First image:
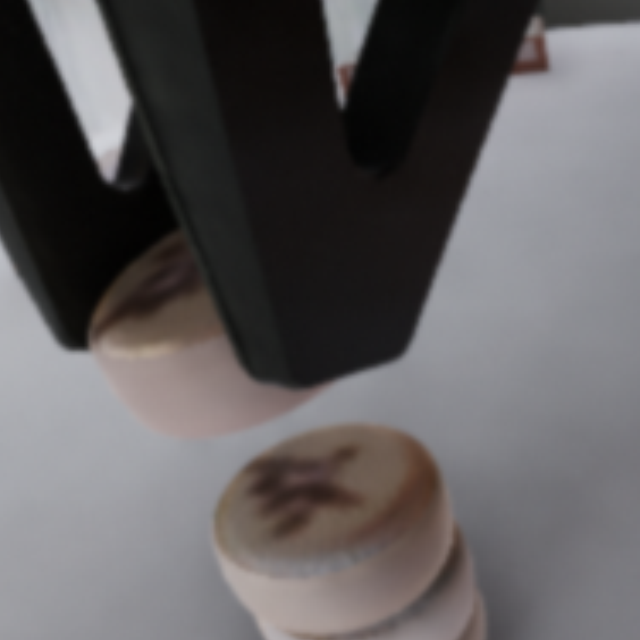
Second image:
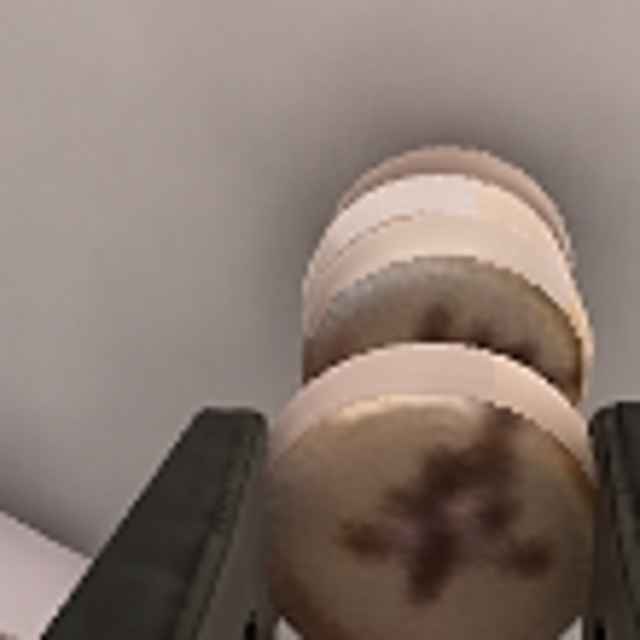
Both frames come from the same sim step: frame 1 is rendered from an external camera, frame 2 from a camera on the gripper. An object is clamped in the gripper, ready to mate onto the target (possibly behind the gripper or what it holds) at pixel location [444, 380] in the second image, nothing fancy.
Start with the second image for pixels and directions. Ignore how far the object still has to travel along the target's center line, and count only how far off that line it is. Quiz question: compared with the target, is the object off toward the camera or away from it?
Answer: Toward it
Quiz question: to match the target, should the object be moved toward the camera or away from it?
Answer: Away from it
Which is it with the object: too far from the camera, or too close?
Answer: Too close to the camera, 2 mm.
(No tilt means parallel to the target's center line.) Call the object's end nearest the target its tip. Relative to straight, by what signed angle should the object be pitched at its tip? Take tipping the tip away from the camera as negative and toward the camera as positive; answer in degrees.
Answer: +8°
